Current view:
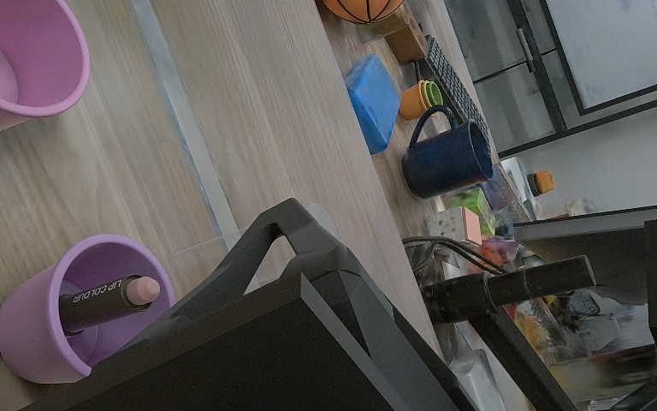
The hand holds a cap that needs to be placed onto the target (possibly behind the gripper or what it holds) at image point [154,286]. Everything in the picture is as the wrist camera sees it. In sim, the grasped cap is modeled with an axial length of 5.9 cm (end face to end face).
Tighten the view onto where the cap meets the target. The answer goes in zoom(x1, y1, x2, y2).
zoom(100, 220, 240, 360)
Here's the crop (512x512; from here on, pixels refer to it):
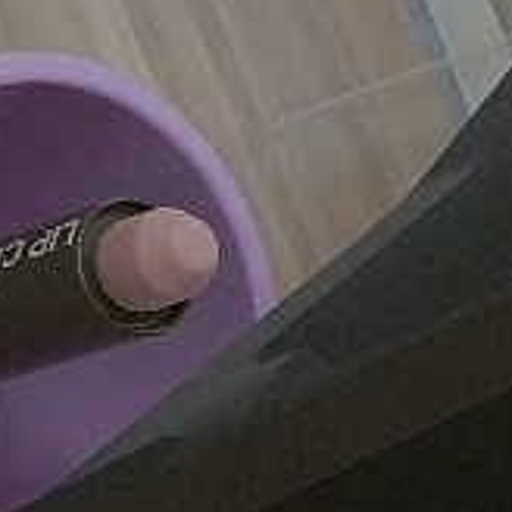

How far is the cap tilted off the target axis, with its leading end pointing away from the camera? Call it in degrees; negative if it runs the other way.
-2

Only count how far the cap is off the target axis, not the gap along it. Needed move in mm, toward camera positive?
-4.5 mm

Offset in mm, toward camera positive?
4.5 mm
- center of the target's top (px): [199, 244]
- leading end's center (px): [319, 209]
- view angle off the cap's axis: 49°
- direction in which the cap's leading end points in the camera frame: [-0.84, 0.30, 0.45]
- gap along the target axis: 22.1 mm
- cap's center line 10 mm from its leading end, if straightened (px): [392, 186]
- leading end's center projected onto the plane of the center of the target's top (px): [168, 257]
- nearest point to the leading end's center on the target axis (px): [348, 197]
